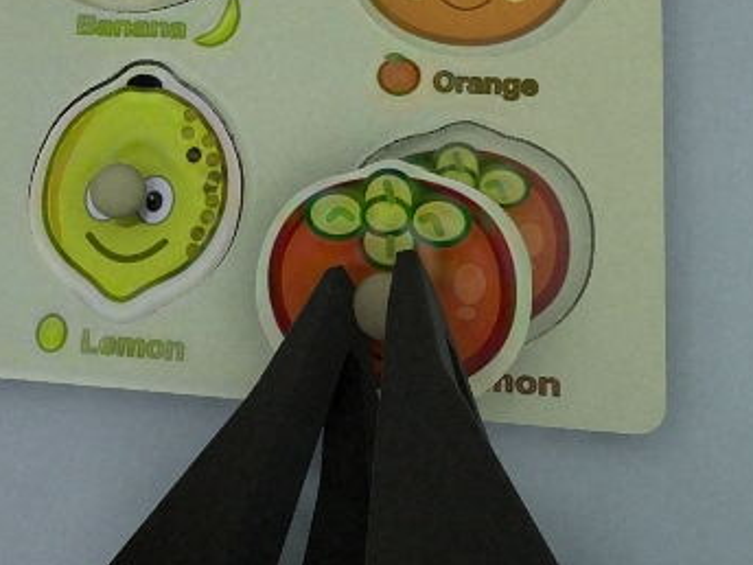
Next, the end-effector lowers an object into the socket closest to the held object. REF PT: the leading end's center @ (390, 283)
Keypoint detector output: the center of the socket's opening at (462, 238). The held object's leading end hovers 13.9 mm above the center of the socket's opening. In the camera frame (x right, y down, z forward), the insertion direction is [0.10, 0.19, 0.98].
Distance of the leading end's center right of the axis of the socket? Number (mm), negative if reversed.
-15.1

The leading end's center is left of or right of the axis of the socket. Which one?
Left

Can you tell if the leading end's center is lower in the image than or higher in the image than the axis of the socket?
Lower

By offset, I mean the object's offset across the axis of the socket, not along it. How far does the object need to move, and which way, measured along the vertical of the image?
9.3 mm toward the top

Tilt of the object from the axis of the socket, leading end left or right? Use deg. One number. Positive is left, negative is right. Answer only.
-11.3

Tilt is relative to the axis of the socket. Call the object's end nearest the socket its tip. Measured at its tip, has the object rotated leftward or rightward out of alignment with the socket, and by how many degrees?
Rightward, 11.3°

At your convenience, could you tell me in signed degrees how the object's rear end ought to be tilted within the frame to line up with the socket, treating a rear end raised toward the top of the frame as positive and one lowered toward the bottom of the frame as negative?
+6.1°

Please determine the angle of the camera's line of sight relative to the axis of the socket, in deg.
4.7

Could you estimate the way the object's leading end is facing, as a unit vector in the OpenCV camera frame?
[0.30, 0.07, 0.95]

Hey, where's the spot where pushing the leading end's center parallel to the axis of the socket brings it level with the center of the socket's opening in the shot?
(392, 282)
